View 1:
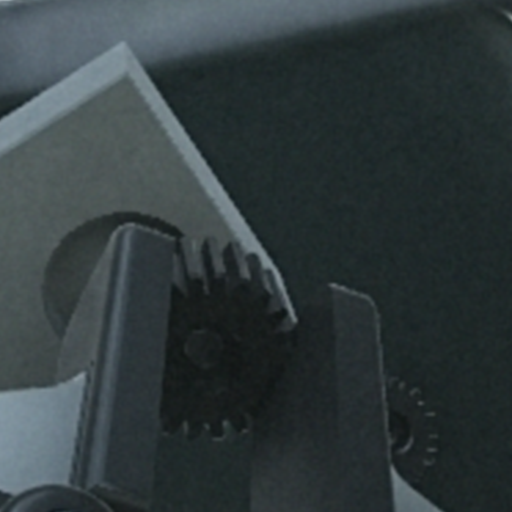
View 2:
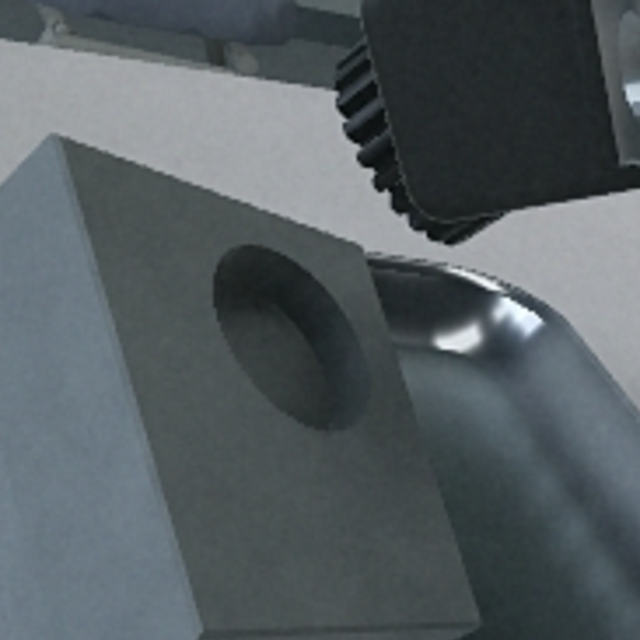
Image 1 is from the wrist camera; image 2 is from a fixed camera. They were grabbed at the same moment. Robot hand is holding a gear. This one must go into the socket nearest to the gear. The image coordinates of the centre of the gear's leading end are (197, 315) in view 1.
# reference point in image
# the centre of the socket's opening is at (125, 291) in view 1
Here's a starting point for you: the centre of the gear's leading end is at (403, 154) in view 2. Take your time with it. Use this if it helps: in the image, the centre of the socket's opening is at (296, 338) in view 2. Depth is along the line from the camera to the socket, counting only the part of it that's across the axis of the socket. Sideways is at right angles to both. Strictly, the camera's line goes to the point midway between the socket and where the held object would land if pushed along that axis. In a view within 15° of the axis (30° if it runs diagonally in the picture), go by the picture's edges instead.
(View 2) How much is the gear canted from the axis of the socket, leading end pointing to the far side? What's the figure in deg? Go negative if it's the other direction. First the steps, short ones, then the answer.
If it were straight, the gear would be seen about 64° from end-on
It's seen about 65° from end-on
Its rear end leans 65 - 64 = 1° to the far side, so its leading end points to the near side
So: -1
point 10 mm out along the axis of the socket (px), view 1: (126, 320)
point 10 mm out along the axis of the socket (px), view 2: (355, 296)
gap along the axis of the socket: 22.0 mm
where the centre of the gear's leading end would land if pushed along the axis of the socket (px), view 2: (270, 258)
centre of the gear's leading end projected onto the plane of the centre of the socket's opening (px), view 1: (186, 252)
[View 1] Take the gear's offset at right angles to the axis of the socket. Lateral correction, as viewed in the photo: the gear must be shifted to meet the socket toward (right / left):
Left
